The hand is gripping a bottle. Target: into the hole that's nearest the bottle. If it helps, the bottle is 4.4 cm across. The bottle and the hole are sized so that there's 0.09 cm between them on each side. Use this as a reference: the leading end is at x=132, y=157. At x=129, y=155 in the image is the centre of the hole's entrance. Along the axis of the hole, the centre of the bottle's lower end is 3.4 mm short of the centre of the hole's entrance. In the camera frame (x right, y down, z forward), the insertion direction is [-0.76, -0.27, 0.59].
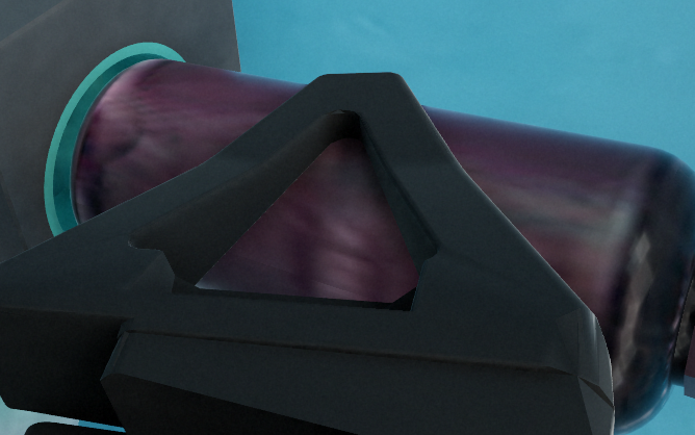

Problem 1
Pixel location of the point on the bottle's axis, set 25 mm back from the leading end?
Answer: x=229, y=184
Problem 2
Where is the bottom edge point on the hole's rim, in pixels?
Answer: x=91, y=253
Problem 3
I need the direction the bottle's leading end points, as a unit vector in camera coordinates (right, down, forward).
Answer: [-0.78, -0.19, 0.59]
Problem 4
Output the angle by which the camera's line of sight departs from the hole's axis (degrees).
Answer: 52
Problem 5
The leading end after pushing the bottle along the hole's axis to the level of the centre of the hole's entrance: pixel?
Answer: x=121, y=153
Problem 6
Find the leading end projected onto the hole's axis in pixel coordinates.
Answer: x=141, y=160
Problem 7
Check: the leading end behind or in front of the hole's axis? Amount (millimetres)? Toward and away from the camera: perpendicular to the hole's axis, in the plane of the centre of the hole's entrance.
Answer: 3.1 mm in front
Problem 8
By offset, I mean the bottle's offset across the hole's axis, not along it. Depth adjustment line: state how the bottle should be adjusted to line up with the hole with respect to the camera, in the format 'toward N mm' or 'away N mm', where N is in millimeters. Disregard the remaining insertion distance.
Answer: away 3.1 mm
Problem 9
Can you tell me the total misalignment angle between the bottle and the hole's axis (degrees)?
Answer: 5
